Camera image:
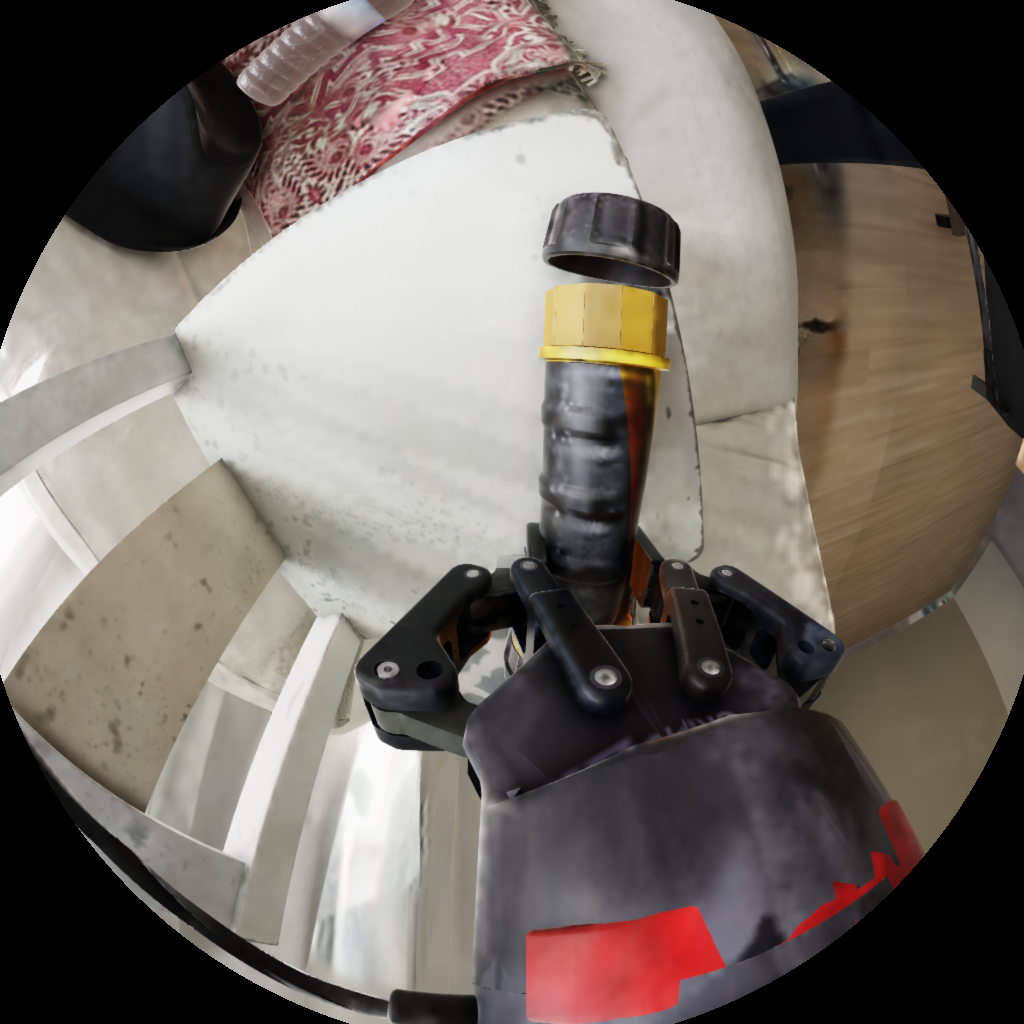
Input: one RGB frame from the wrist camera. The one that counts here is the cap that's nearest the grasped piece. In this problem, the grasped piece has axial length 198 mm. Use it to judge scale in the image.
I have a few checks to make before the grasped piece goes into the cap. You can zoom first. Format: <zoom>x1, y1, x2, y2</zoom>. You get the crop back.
<zoom>390, 200, 940, 750</zoom>
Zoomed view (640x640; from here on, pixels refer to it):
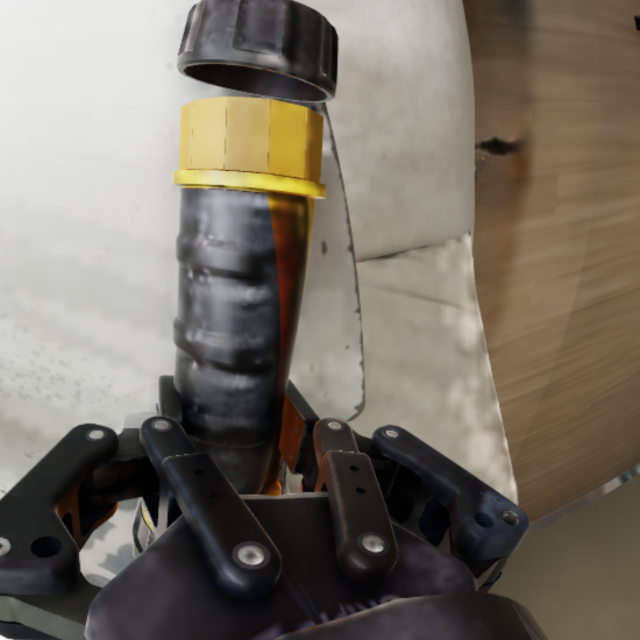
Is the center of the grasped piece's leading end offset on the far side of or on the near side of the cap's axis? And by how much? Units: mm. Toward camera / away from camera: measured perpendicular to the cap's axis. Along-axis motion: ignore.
Unclear from this view: somewhere between 9.0 mm to the near side and 1.0 mm to the far side. A closer look or another angle would help.
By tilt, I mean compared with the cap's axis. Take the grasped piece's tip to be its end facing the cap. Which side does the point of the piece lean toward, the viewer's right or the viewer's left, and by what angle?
The viewer's left, 7°
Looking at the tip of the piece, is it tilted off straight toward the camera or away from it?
Away
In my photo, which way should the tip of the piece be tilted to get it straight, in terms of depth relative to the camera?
Toward the camera
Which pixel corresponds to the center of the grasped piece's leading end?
[252, 113]
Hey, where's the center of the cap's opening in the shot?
[255, 82]
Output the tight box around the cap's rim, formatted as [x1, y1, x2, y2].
[183, 64, 326, 100]
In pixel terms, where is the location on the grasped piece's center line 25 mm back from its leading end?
[249, 186]
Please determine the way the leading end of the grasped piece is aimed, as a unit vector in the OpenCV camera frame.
[0.03, -0.92, -0.38]
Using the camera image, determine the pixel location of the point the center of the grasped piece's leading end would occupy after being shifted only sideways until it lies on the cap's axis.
[250, 113]
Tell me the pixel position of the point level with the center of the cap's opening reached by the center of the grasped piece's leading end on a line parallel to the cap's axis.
[257, 82]
